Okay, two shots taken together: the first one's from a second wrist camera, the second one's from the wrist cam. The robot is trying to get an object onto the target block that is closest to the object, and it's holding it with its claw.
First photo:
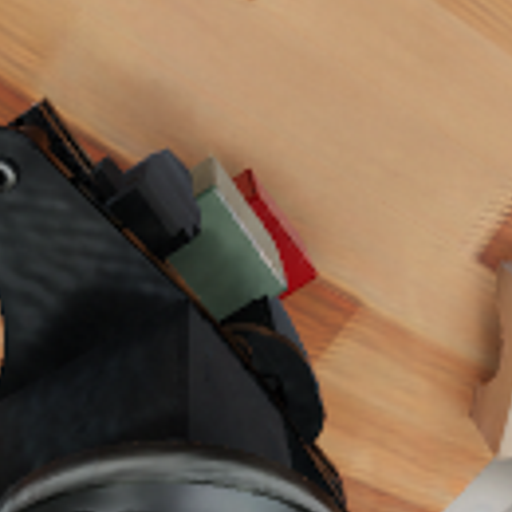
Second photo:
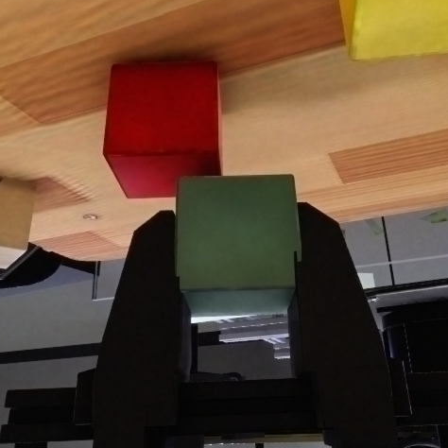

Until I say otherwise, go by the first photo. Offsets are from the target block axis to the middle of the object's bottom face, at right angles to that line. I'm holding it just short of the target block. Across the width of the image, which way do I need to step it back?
To the right.
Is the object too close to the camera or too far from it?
Too close
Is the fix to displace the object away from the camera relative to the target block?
Yes
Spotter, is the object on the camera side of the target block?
Yes
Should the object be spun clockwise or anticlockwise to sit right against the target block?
anticlockwise
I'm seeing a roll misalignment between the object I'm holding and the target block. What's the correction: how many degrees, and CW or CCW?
2° CCW
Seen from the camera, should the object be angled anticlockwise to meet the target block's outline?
Yes
